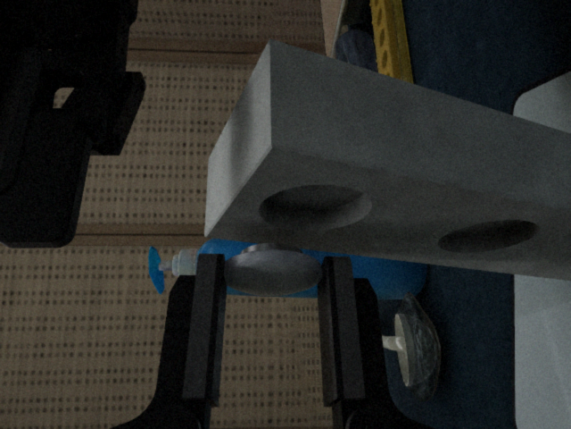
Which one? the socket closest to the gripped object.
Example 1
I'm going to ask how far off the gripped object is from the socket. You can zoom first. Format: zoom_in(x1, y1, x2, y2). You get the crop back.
zoom_in(140, 20, 480, 360)
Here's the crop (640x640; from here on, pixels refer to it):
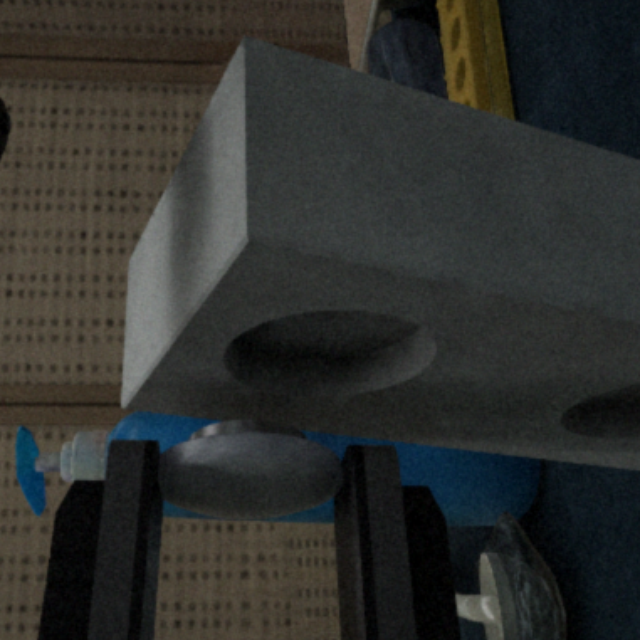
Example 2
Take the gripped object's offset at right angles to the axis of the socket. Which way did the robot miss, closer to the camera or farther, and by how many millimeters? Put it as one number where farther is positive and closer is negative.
+18 mm
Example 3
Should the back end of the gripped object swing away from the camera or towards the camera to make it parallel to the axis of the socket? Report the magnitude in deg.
Away, 4°
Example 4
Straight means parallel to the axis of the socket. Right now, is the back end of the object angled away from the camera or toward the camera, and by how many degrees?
Toward the camera, 4 degrees
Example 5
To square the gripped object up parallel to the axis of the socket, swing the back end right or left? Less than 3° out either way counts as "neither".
neither
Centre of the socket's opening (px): [329, 358]
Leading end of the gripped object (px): [248, 443]
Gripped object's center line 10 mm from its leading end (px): [248, 503]
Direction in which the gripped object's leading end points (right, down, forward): [-0.02, -0.89, 0.46]
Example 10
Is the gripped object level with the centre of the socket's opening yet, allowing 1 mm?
No
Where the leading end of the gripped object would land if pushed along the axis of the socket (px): [247, 404]
